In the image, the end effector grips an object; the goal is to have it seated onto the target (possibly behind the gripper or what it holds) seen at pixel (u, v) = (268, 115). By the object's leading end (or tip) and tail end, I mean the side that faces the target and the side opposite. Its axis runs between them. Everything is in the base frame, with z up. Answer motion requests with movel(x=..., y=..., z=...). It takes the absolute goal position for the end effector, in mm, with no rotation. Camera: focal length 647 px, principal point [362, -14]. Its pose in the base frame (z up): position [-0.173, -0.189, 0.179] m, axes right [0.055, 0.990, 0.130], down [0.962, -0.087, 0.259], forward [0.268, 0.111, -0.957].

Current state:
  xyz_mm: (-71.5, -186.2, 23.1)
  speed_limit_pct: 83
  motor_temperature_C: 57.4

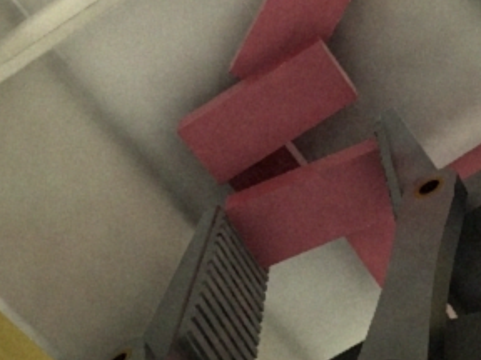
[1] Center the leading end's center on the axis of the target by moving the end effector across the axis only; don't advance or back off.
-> movel(x=-95.5, y=-197.7, z=23.1)
